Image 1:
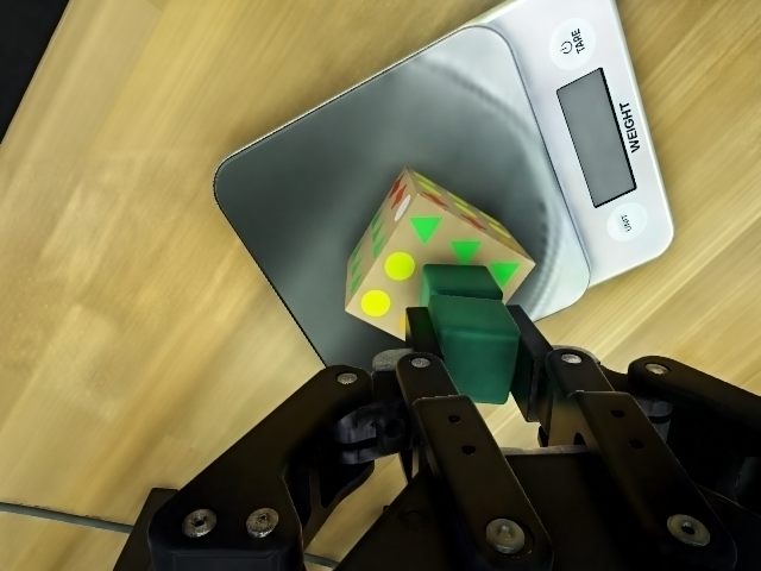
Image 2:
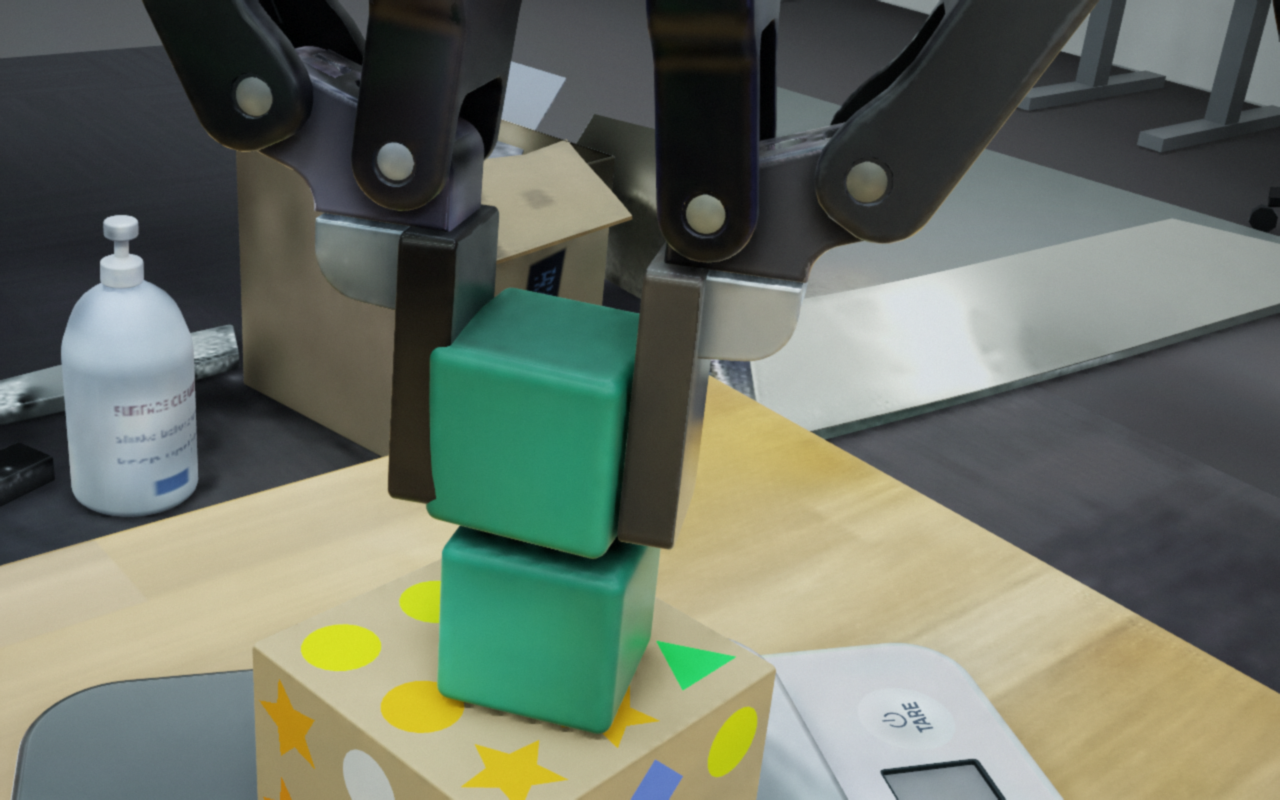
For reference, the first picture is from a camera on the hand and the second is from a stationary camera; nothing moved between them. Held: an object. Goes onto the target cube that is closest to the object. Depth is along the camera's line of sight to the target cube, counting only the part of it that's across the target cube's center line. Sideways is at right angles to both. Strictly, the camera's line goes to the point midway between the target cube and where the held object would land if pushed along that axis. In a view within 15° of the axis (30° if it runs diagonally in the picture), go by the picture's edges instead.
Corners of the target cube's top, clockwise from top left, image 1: (431, 290), (504, 292), (493, 355), (424, 353)
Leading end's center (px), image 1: (459, 328)
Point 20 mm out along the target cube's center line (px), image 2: (567, 391)
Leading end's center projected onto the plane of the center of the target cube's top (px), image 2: (544, 518)

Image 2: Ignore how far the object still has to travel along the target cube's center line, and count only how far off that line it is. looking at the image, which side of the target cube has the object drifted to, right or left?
left

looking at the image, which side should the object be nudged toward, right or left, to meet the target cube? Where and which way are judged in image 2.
right
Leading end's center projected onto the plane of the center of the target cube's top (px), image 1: (458, 324)
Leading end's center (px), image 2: (545, 500)

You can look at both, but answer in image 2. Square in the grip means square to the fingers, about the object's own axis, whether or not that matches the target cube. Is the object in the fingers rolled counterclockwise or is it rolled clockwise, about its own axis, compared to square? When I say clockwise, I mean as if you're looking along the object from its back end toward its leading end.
Clockwise
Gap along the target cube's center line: 2.9 mm
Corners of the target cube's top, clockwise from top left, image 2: (502, 462), (667, 495), (621, 585), (439, 545)

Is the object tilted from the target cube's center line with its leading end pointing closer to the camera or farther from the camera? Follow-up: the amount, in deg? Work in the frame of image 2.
0 degrees

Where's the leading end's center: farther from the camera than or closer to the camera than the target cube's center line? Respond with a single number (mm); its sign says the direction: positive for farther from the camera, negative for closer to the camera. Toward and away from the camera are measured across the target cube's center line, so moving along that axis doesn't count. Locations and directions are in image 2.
0.2
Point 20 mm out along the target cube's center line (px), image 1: (475, 354)
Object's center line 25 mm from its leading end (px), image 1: (474, 368)
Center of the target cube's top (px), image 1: (463, 323)
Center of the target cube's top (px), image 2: (557, 519)
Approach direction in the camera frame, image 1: [-0.04, -0.41, 0.91]
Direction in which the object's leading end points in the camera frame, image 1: [-0.03, -0.40, 0.91]

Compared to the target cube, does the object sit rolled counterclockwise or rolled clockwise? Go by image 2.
Clockwise

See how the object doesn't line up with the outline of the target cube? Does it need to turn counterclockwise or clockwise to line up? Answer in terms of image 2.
counterclockwise

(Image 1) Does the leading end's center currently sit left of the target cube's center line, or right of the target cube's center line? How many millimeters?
Left, 1.9 mm

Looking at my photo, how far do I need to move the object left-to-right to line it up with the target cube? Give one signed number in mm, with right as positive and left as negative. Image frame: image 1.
+1.9 mm

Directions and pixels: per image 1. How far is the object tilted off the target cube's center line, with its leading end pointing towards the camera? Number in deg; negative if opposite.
0
